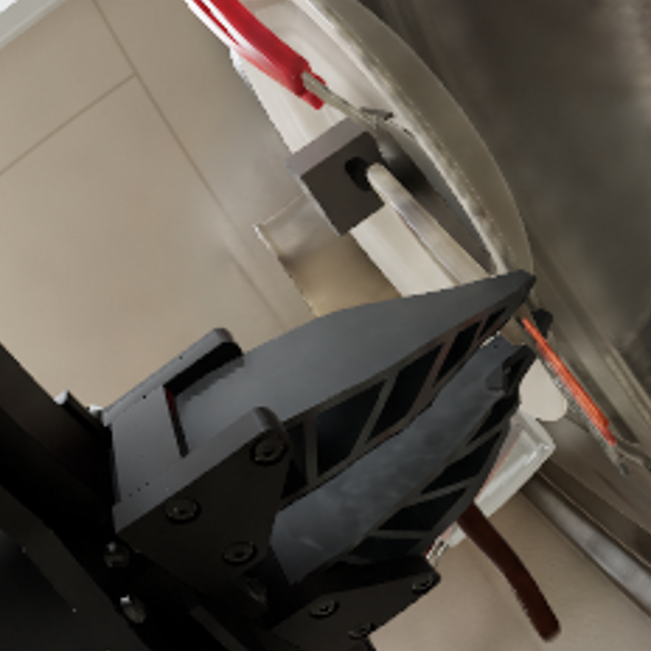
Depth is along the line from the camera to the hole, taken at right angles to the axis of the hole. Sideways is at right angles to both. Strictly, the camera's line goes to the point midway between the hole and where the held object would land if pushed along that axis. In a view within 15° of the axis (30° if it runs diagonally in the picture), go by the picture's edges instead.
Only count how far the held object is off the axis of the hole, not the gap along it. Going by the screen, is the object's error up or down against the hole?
The error is up on the screen.
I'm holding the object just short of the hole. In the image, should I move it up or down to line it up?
down
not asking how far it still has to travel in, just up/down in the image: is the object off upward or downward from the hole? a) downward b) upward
b
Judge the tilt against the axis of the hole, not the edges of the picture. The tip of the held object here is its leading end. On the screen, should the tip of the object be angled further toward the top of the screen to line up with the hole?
No
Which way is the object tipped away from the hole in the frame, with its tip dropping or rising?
rising
